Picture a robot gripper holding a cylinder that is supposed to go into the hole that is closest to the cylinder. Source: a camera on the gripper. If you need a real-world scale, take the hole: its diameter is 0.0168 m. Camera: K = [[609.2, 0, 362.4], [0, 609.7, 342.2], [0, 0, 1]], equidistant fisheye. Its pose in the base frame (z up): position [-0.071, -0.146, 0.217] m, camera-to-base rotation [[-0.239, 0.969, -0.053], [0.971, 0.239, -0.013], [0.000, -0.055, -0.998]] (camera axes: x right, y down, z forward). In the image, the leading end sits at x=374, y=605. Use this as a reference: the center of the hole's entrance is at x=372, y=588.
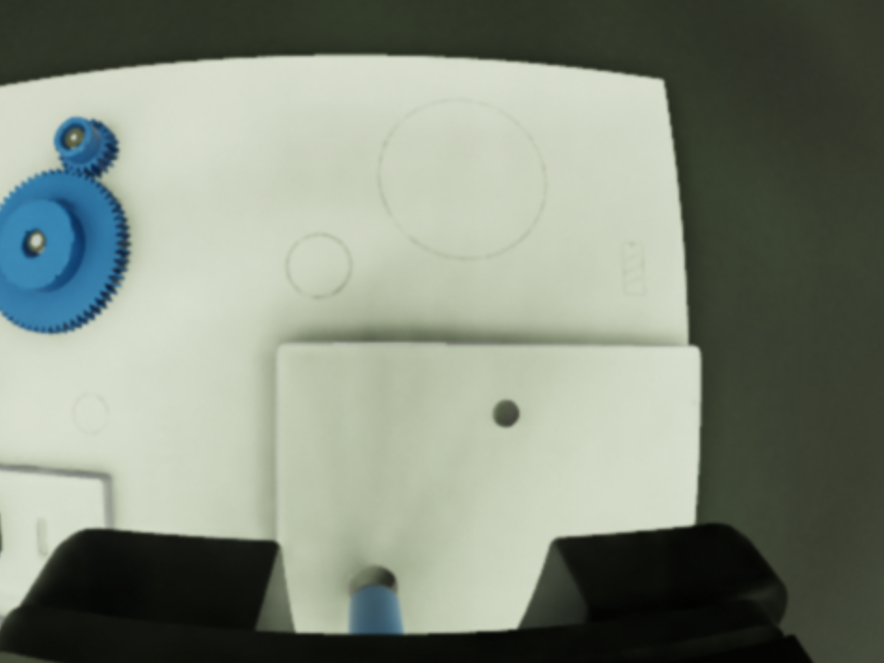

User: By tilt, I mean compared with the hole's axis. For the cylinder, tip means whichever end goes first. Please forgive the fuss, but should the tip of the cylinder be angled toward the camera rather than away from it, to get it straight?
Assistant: No
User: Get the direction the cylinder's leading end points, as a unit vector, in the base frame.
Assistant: [-0.11, -0.03, -0.99]
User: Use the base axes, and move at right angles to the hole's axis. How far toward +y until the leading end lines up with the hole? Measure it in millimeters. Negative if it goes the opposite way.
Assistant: -0.2
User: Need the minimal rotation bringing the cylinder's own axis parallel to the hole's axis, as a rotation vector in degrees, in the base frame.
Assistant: [2, -6, 0]
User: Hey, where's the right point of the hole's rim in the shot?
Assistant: x=397, y=586
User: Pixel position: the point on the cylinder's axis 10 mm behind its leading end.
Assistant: x=375, y=621
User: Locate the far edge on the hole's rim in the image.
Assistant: x=373, y=611
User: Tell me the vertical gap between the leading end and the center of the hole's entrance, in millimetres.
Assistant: 16.6 mm
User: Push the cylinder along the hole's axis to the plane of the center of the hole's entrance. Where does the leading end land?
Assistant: x=373, y=587
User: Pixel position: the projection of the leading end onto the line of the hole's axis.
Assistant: x=373, y=606
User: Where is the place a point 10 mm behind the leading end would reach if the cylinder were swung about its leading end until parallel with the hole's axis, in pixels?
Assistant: x=374, y=617
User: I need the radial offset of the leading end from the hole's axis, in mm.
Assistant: 0.3 mm
